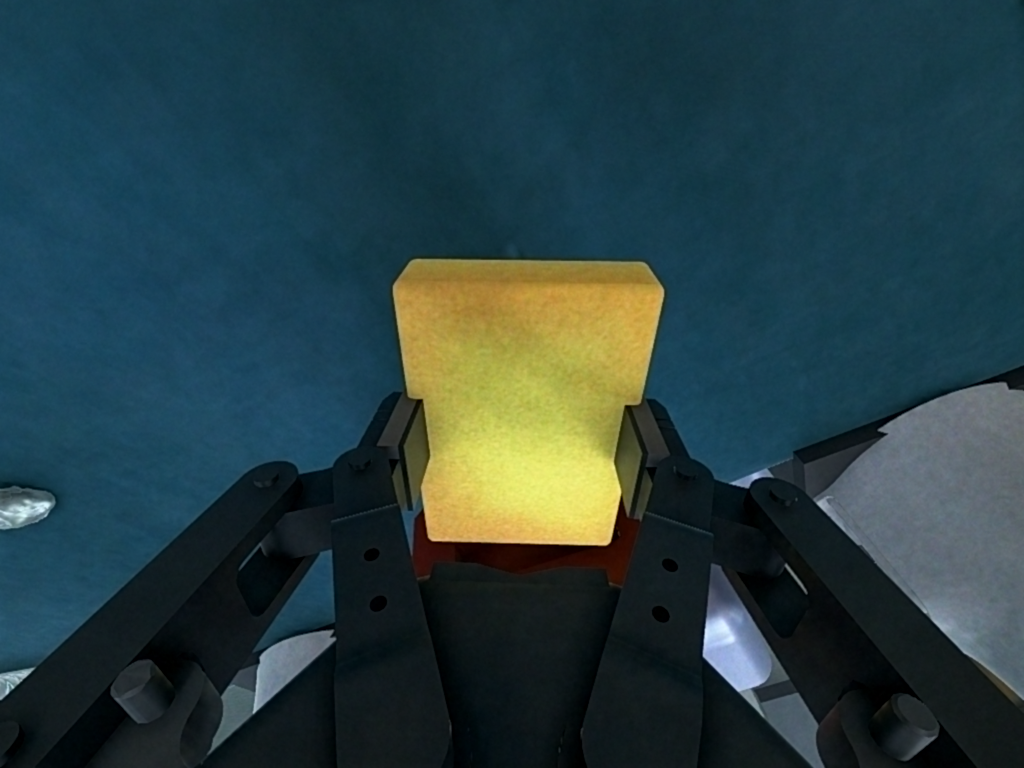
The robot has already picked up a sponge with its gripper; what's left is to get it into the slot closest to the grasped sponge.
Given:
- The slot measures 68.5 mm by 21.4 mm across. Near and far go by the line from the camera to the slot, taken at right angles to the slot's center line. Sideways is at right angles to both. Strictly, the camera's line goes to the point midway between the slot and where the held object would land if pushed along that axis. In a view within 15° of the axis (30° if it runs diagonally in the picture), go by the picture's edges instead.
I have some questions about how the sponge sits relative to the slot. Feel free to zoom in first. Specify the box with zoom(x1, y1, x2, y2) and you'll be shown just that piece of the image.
zoom(210, 238, 740, 768)
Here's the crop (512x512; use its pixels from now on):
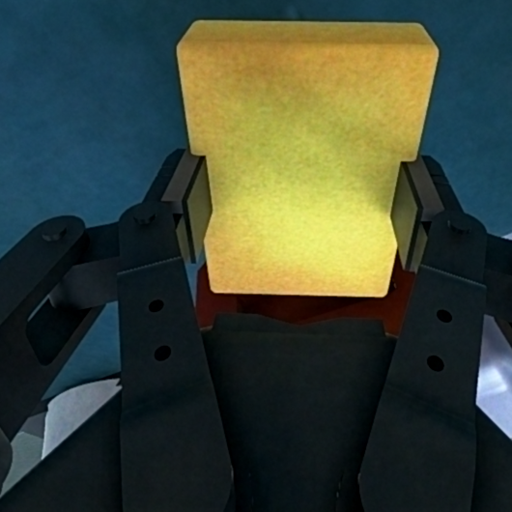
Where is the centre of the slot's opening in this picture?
[311, 292]
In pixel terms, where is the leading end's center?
[298, 274]
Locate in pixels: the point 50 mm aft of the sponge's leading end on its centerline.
[299, 177]
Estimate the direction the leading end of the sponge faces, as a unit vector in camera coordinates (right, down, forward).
[0.01, 0.83, 0.56]
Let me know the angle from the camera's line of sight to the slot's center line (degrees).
34 degrees
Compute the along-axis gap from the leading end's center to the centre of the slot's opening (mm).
16.0 mm
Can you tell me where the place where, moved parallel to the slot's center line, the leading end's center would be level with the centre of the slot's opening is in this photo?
[310, 295]
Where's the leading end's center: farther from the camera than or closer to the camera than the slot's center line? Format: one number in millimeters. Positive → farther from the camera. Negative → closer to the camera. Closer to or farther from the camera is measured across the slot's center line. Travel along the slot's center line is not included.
-0.8
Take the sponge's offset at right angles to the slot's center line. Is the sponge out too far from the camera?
No
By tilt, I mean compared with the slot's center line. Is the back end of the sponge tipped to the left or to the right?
right
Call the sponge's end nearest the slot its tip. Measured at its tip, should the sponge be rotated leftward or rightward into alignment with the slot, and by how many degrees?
Rightward, 19°
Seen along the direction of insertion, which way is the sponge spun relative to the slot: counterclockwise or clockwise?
It's spun clockwise.
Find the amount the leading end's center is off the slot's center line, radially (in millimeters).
1.2 mm
